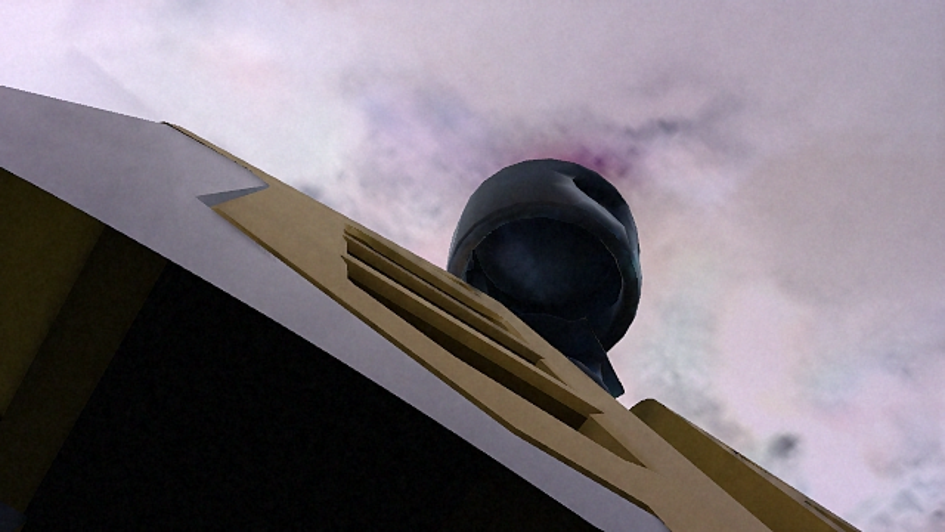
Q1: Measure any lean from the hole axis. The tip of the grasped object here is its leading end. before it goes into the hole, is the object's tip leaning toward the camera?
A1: no
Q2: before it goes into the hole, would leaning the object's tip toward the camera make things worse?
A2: no
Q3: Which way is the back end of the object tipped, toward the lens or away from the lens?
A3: Toward the lens
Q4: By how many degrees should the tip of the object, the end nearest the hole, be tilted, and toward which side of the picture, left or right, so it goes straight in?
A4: 2° to the right
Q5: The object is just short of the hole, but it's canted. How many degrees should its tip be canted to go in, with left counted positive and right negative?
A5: -2°
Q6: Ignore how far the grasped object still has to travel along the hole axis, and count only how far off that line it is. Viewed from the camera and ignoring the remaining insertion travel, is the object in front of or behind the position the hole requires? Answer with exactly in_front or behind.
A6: behind
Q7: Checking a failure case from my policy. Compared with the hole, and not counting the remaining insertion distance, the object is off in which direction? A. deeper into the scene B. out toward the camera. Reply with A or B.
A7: A
